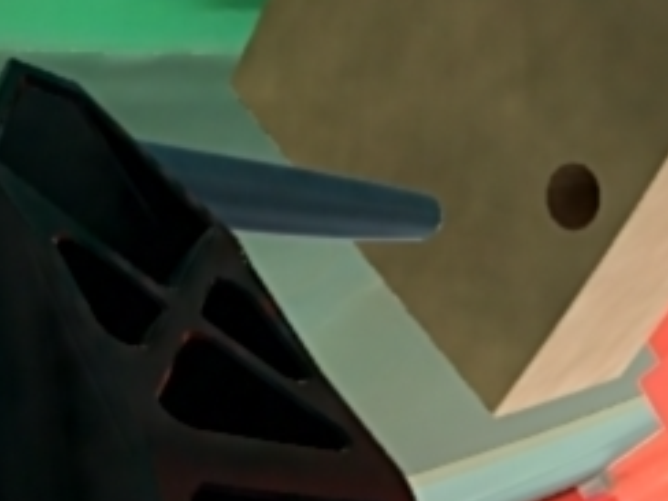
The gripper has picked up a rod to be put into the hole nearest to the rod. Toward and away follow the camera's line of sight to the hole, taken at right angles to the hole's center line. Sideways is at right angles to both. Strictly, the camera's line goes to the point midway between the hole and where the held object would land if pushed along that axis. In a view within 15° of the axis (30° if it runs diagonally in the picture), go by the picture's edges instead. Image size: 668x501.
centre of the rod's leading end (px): (427, 217)
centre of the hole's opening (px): (572, 196)
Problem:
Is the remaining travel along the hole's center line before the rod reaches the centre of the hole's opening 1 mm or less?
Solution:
no
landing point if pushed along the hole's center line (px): (571, 196)
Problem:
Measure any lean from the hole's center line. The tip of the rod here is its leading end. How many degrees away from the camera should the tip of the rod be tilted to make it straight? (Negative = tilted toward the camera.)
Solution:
-10°
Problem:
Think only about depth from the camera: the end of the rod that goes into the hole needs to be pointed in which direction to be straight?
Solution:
Toward the camera
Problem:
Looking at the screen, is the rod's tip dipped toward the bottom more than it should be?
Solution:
Yes
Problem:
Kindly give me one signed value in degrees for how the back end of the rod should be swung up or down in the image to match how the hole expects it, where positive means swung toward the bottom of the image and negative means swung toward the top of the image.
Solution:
+8°
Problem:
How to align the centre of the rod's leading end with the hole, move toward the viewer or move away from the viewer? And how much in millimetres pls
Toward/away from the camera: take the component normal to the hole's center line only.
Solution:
toward, 0.2 mm
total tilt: 13 degrees
